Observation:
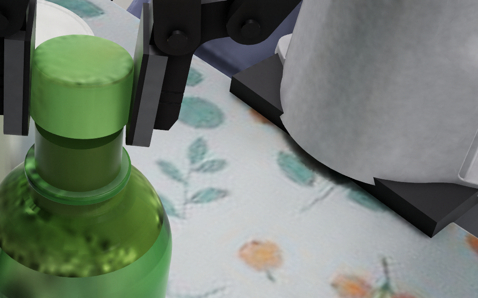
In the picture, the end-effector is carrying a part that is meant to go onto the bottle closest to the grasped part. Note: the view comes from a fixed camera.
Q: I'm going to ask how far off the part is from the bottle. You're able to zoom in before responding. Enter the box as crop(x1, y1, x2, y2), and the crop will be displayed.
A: crop(0, 0, 190, 190)
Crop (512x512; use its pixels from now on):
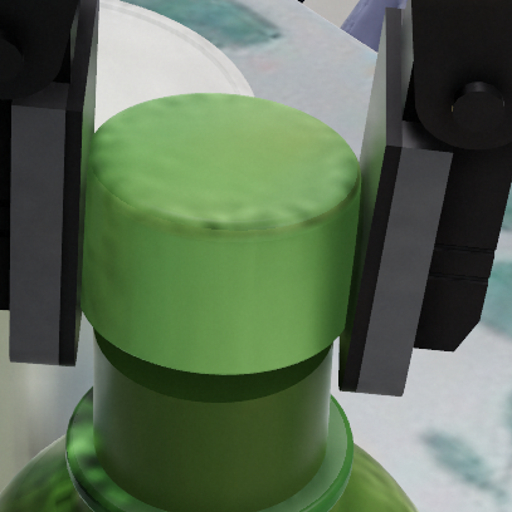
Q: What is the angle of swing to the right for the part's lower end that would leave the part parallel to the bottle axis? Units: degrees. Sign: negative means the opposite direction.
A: 1.4
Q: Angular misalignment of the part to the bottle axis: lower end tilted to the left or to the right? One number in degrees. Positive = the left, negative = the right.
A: 1.4
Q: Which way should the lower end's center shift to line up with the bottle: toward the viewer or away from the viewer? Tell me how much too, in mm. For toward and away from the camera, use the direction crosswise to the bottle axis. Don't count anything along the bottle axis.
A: away, 0.1 mm
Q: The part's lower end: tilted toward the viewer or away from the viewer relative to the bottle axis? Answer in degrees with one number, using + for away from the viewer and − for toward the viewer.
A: -6.0
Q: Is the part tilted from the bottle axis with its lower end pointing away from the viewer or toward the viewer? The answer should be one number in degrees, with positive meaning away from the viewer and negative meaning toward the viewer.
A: -6.0
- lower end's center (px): [215, 297]
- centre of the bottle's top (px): [214, 323]
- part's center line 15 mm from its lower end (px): [223, 179]
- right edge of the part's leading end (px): [351, 305]
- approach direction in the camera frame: [-0.14, 0.74, 0.66]
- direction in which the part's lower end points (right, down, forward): [-0.15, 0.81, 0.57]
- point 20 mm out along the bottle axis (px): [219, 177]
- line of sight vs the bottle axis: 49.6°
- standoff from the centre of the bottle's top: 3.7 mm
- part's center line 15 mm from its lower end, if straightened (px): [219, 187]
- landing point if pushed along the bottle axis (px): [215, 323]
